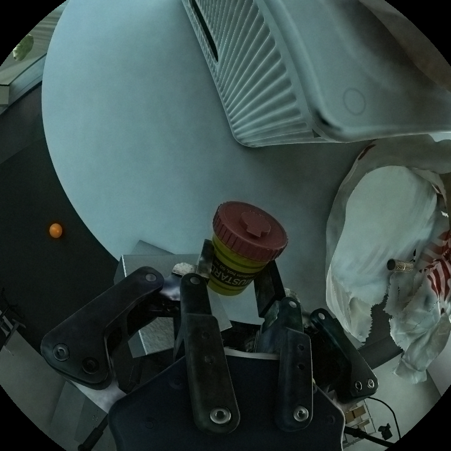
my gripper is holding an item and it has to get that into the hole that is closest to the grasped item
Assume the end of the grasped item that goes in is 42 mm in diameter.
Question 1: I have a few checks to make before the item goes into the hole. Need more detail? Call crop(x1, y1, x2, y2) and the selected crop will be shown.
crop(120, 180, 310, 370)
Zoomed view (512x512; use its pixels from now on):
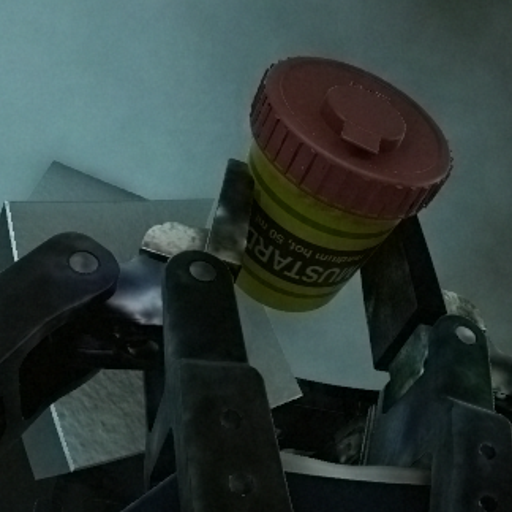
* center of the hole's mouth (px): x=191, y=325
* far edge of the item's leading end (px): x=314, y=231
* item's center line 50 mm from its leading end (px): x=355, y=126
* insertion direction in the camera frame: [-0.58, 0.62, 0.54]
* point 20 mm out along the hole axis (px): x=222, y=302
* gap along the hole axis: 36.6 mm
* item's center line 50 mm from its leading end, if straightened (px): x=402, y=161
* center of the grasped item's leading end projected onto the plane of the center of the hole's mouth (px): x=218, y=307

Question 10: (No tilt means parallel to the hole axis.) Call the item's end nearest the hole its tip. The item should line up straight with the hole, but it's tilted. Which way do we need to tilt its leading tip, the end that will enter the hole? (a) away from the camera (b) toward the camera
b

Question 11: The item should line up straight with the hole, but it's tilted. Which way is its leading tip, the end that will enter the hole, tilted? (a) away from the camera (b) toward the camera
a

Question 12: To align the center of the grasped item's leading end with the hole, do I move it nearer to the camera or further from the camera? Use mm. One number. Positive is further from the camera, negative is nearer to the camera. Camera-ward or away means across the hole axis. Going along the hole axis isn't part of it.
-13.5

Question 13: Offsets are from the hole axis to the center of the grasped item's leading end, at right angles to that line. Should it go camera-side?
Yes.

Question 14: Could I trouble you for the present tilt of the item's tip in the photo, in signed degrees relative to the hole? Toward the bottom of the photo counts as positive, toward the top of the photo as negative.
+15.4°
